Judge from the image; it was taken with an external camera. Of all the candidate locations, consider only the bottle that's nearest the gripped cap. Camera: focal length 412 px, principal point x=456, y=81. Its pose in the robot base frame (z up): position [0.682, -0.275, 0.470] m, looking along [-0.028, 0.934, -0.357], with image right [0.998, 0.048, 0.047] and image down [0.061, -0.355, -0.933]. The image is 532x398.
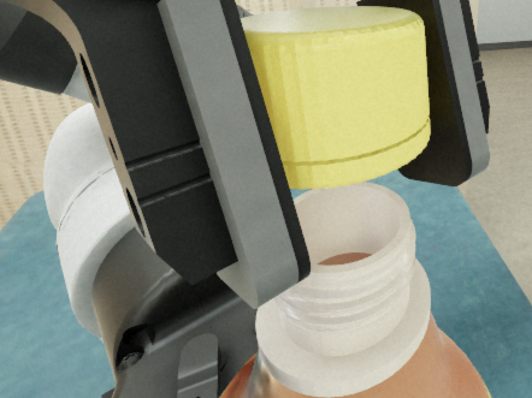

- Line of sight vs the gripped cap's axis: 66°
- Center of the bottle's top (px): x=342, y=220
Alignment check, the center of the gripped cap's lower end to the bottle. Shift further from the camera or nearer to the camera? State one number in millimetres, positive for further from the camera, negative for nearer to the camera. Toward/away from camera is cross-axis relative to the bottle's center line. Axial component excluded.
+0.1
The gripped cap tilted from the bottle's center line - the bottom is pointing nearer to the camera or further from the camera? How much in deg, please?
Nearer, 5°
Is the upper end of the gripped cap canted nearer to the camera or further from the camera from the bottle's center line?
Further
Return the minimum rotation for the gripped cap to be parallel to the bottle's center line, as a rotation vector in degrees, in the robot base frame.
[3, 4, 0]
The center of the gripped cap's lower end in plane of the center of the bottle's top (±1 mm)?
No
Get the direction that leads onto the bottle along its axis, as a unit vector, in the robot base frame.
[0.00, 0.00, -1.00]
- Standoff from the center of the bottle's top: 16.4 mm
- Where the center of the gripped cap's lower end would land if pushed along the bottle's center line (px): x=344, y=220
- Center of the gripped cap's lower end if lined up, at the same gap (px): x=337, y=142
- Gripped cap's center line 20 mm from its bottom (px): x=326, y=25
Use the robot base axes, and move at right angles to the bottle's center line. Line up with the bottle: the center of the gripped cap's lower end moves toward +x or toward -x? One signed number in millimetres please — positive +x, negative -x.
-0.3
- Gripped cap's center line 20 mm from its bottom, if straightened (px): x=332, y=27
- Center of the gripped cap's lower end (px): x=339, y=142
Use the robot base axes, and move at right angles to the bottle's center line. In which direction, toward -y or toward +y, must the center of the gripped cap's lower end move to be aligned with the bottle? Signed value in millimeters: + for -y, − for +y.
0.0
